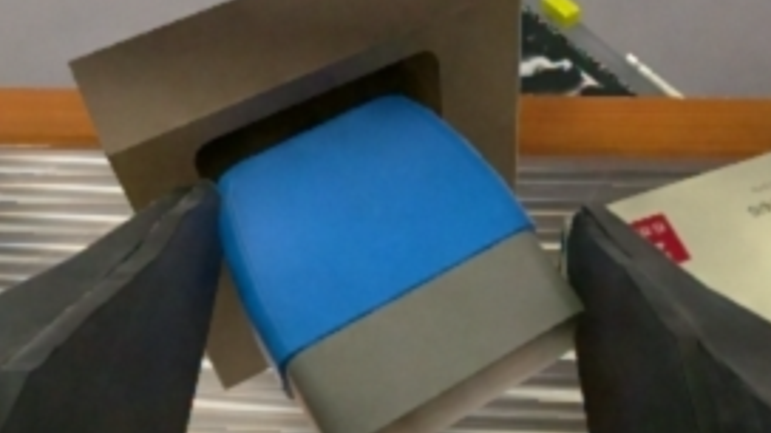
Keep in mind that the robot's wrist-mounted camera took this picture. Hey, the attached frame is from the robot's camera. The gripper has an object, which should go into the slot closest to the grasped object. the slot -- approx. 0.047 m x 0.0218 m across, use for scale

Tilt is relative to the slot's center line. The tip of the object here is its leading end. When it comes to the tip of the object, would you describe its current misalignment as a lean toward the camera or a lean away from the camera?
Toward

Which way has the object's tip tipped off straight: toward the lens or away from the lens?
Toward the lens, by 9°.

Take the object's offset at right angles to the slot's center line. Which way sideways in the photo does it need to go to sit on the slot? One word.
right

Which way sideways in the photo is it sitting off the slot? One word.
left

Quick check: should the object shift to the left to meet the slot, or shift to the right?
It should shift to the right.
